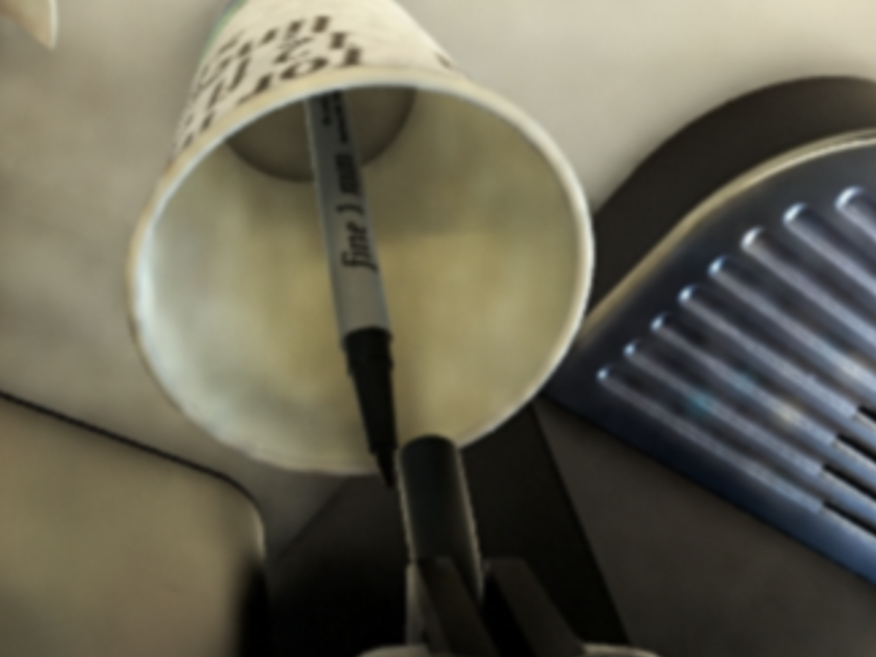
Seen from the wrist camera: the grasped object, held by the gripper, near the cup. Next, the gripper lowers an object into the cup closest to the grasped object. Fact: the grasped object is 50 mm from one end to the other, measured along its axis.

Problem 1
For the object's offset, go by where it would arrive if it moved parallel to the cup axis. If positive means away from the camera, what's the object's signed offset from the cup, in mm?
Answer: +25.0 mm

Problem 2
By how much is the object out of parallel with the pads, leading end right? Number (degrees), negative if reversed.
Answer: 1

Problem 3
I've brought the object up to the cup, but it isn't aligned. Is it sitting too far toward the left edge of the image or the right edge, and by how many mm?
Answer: The right edge, 5.4 mm

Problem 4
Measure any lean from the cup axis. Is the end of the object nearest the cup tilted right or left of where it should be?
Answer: right

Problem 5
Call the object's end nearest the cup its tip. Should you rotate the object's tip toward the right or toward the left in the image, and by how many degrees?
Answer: Toward the left, 3°
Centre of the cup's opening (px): (360,304)
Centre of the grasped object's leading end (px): (428,458)
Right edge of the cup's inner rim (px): (579,245)
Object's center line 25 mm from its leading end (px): (445,554)
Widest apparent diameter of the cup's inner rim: 442 px
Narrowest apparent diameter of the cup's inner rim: 374 px
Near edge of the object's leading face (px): (422,435)
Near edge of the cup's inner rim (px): (305,96)
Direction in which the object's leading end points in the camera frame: [-0.01, -0.67, 0.74]
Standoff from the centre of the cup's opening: 19.6 mm
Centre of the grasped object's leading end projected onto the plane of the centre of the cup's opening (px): (411,396)
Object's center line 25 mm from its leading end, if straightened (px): (453,551)
